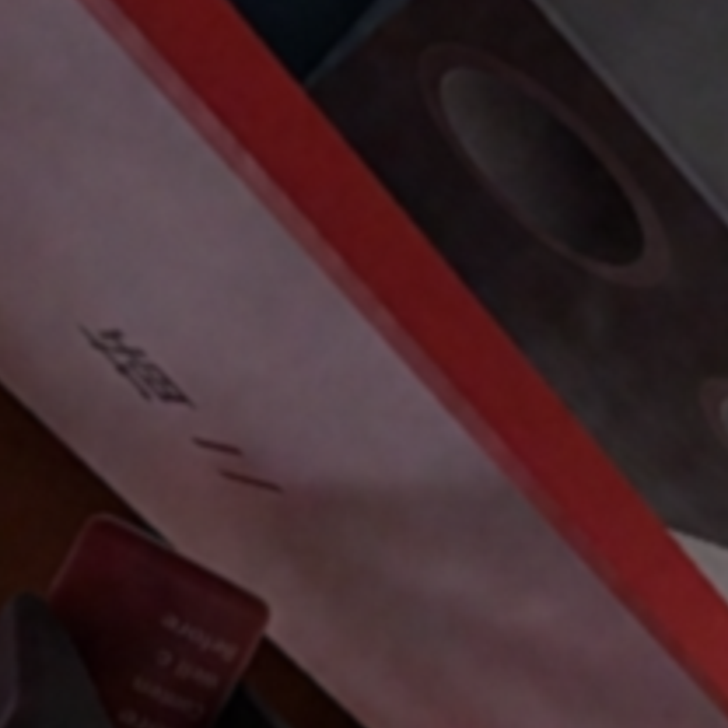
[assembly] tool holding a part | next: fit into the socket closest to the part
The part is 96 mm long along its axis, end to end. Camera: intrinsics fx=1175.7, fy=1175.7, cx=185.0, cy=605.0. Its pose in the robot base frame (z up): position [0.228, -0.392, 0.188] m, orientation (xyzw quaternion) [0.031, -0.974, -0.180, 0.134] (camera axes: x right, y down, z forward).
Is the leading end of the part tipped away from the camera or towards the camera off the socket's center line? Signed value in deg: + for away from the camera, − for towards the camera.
4
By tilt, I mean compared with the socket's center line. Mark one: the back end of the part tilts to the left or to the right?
right
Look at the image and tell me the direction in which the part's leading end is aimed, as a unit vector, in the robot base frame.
[-0.43, -0.89, -0.15]
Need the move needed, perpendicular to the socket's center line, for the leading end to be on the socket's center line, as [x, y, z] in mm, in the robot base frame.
[0.1, -0.1, 0.4]
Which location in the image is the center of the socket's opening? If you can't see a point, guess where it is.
(539, 171)
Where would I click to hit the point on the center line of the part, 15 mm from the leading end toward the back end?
(121, 677)
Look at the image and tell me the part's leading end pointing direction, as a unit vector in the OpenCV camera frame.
[0.48, -0.88, -0.05]
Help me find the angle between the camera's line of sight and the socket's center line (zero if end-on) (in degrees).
71°
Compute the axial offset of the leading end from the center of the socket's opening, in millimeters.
53.9 mm
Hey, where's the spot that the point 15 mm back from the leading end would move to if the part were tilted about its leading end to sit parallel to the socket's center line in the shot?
(94, 657)
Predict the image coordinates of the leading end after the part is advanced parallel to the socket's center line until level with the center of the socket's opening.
(538, 172)
